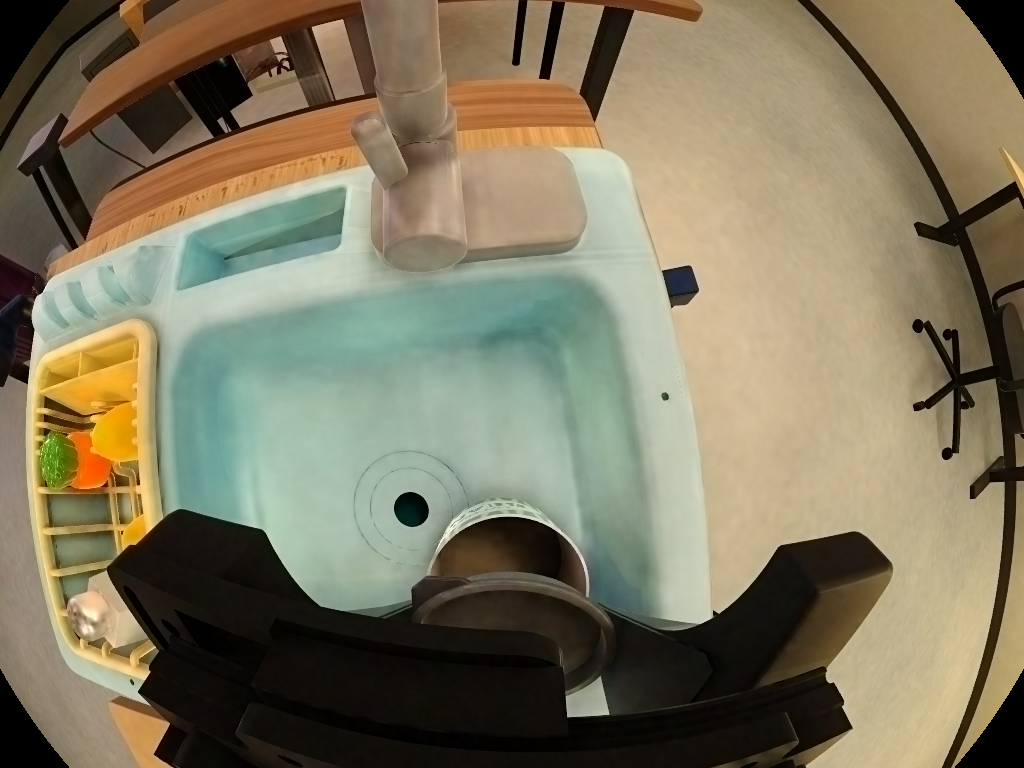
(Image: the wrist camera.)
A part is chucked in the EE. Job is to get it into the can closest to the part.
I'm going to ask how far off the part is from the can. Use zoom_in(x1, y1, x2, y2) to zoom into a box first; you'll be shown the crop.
zoom_in(390, 438, 720, 768)
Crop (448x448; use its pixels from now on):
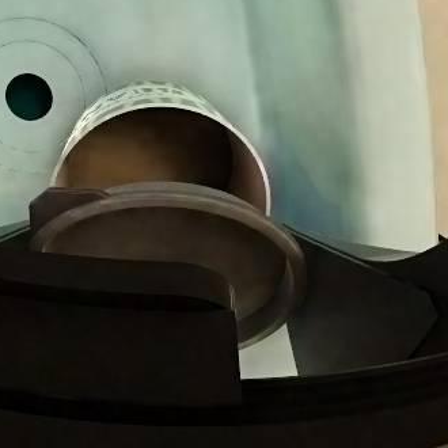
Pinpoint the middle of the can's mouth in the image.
[160, 210]
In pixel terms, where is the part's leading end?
[165, 265]
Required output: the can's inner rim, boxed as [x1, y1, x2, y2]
[52, 107, 265, 301]
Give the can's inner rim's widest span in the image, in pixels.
216
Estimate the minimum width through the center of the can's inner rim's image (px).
193
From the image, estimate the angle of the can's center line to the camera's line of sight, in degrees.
20.1
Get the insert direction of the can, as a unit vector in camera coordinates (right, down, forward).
[-0.07, 0.17, 0.98]
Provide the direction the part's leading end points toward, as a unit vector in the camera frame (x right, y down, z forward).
[0.04, -0.25, 0.97]
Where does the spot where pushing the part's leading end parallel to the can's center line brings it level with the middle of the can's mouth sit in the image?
[159, 234]
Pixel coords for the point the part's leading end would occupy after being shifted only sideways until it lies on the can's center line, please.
[166, 238]
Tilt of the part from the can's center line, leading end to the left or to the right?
right
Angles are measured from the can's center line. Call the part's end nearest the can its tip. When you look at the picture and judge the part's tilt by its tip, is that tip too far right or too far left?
The tip is too far right.
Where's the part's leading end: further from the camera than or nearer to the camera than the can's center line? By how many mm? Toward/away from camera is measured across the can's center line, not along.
7 mm further
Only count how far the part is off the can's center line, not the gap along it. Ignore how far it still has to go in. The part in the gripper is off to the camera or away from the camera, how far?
Away from the camera, 7 mm.
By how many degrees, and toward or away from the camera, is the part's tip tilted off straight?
23.1 degrees, toward the camera.
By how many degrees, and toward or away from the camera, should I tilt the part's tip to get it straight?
23.1 degrees, away from the camera.
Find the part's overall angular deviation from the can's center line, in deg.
25.1
